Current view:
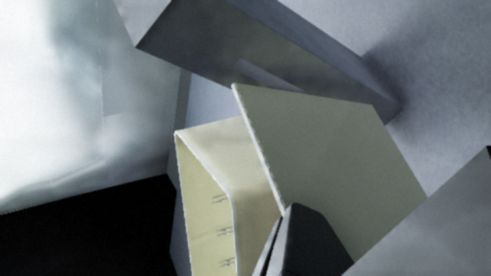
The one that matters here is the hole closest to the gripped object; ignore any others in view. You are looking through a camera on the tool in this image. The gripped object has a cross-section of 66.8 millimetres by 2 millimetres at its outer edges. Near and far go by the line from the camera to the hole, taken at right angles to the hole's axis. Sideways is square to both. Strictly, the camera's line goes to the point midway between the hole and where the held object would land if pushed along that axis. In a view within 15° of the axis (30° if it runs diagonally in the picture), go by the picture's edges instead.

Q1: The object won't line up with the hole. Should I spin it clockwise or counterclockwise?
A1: Spin it 18° clockwise.
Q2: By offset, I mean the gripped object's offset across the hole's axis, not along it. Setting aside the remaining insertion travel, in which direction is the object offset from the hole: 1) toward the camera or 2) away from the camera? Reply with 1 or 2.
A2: 1
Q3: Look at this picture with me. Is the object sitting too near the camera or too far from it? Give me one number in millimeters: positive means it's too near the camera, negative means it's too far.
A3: +4.7 mm
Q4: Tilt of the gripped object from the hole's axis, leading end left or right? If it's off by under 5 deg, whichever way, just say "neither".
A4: right
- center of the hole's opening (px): (293, 91)
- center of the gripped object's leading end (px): (306, 95)
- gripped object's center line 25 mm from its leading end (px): (332, 145)
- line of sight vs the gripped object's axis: 52 deg
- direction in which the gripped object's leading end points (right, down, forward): [-0.29, -0.75, 0.59]
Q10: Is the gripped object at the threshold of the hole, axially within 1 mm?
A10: no
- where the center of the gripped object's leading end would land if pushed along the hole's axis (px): (296, 80)
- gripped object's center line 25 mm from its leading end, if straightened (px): (339, 142)
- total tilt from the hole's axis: 7 deg
